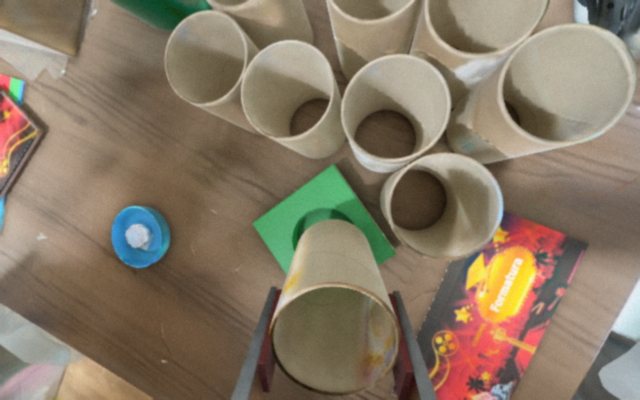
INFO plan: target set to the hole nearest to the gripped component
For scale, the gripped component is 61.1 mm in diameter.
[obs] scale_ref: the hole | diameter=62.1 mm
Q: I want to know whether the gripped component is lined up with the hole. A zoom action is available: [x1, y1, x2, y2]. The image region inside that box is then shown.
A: [230, 150, 480, 400]
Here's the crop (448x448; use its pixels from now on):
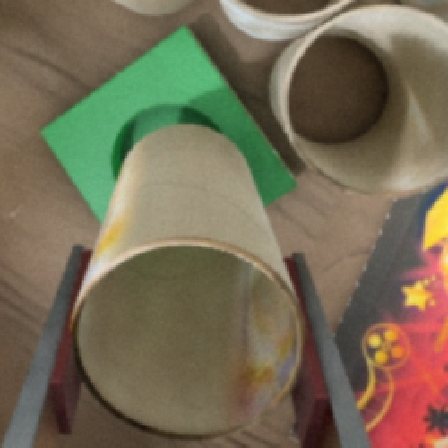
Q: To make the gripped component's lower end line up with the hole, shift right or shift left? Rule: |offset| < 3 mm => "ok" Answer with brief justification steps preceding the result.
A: Leading end at [185, 187], hole at [169, 163]
Gap along the axis ≈ 21.3 mm
Pushed straight in, it lands at [191, 177]
Its miss has a component of 21.1 px right
Scale that way ≈ 1.94 px/mm
Offset = 21.1 / 1.94 = 10.9 mm
So: Left
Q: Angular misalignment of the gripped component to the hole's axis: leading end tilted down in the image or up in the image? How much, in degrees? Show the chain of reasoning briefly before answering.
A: Leading end at [185, 187]
50 mm back along its center line: [185, 247]
If it were straight, that would be at [165, 222]
The difference has a component of 24.5 px down in the image
At about 2.78 px/mm, that's 24.5 / 2.78 = 8.8 mm
Its back end leans asin(8.8 / 50) = 10° that way, so its leading end points up in the image
So: Up, 10°
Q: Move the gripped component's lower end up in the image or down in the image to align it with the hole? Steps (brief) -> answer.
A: Leading end at [185, 187], hole at [169, 163]
Gap along the axis ≈ 21.3 mm
Pushed straight in, it lands at [191, 177]
Its miss has a component of 12.3 px down in the image
Scale that way ≈ 1.95 px/mm
Offset = 12.3 / 1.95 = 6.3 mm
So: Up
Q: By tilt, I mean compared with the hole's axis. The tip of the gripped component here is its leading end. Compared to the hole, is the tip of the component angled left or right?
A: Left.
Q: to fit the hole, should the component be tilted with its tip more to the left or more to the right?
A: right
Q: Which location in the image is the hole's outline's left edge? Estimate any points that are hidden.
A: [111, 161]
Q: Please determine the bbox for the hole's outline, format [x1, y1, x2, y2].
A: [111, 103, 230, 223]
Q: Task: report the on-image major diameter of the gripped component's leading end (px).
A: 132 px
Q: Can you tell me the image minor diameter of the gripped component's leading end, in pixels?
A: 122 px
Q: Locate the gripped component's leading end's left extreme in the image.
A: [119, 188]
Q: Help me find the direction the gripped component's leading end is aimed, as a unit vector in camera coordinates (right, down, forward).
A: [0.05, -0.22, 0.98]
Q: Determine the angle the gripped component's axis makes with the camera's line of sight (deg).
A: 25°
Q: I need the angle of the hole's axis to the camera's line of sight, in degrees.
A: 15°
